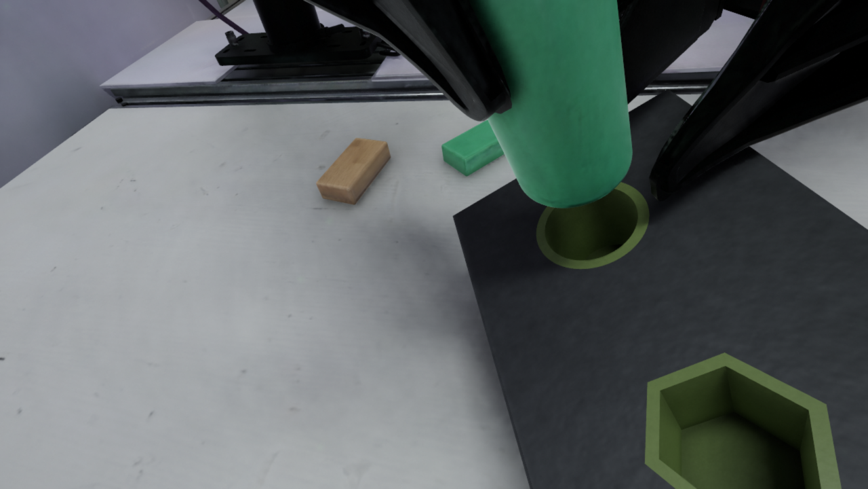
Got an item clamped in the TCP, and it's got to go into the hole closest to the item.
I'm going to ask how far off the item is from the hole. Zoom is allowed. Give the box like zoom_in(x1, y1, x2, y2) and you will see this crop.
zoom_in(340, 0, 740, 400)
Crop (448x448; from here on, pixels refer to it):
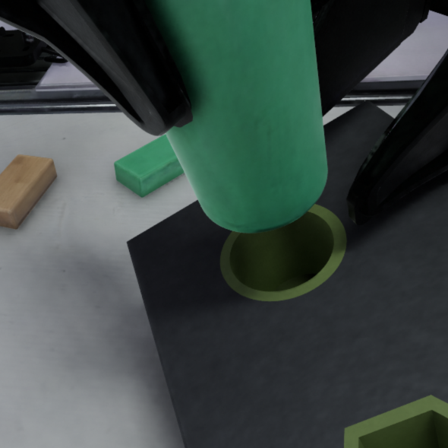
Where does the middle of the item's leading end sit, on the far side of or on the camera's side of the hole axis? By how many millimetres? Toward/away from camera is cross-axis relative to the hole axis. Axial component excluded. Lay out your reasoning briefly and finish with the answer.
Leading end at (260, 183), hole at (278, 248)
Gap along the axis ≈ 33.7 mm
Pushed straight in, it lands at (296, 262)
Its miss has a component of 19.2 px towards the camera
Scale that way ≈ 2.57 px/mm
Offset = 19.2 / 2.57 = 7.5 mm
Answer: 7.5 mm to the camera's side
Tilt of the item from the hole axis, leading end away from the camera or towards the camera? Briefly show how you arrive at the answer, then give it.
Leading end at (260, 183)
30 mm back along its center line: (232, 88)
If it were straight, that would be at (213, 83)
The difference has a component of 11.9 px towards the camera
At about 2.49 px/mm, that's 11.9 / 2.49 = 4.8 mm
Its back end leans asin(4.8 / 30) = 9° that way, so its leading end points away from the camera
Answer: away
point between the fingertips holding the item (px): (259, 31)
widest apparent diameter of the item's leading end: 131 px
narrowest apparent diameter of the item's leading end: 95 px
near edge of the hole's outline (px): (296, 286)
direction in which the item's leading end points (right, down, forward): [0.45, 0.47, 0.76]
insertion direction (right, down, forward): [0.54, 0.56, 0.63]
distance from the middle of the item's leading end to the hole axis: 8.0 mm
